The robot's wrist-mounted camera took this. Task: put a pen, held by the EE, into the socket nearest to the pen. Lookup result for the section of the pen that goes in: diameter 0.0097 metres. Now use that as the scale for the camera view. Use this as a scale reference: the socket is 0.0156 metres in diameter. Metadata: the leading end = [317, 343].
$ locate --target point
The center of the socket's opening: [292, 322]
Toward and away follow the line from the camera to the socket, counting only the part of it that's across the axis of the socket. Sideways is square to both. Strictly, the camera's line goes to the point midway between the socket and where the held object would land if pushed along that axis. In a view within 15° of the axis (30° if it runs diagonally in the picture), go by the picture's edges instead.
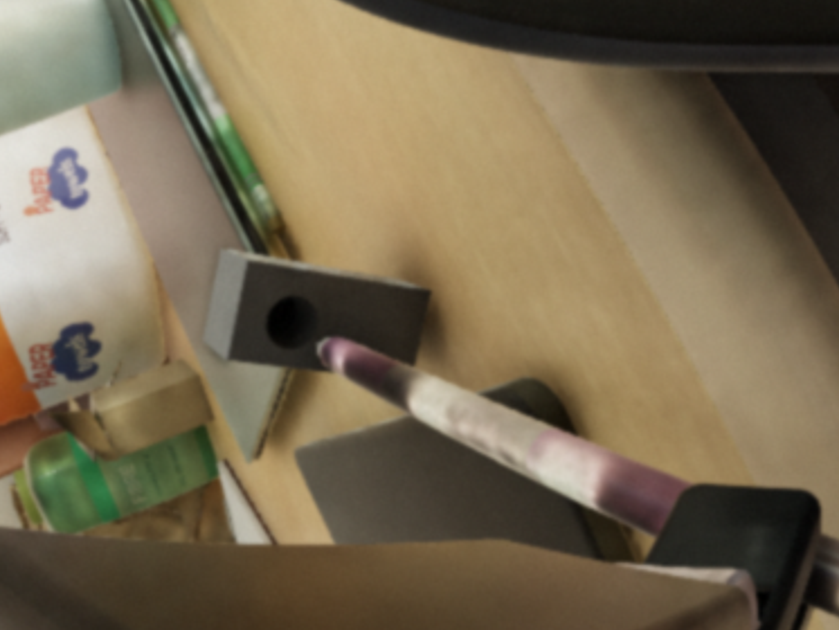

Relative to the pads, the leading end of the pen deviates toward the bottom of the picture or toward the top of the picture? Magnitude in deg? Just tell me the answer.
0°
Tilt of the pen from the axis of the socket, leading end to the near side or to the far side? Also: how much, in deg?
Near side, 1°
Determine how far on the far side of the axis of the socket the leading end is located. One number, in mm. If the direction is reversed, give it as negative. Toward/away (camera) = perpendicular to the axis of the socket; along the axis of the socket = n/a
10.2
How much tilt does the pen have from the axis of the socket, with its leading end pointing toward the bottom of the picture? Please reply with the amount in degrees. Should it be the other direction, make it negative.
1
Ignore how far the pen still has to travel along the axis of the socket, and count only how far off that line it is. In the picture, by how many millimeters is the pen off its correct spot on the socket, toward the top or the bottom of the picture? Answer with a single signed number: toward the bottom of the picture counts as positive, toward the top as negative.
+1.7 mm
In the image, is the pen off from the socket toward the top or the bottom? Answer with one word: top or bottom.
bottom
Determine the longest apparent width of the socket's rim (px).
55 px
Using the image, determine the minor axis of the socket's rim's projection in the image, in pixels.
50 px
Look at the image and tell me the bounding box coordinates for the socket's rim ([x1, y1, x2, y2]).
[266, 295, 317, 349]
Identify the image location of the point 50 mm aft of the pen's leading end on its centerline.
[408, 389]
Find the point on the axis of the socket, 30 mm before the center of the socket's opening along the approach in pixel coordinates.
[337, 347]
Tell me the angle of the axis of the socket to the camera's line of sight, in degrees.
25°
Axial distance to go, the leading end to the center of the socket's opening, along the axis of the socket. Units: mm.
0.2 mm
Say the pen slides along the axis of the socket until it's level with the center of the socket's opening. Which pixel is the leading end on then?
[317, 343]
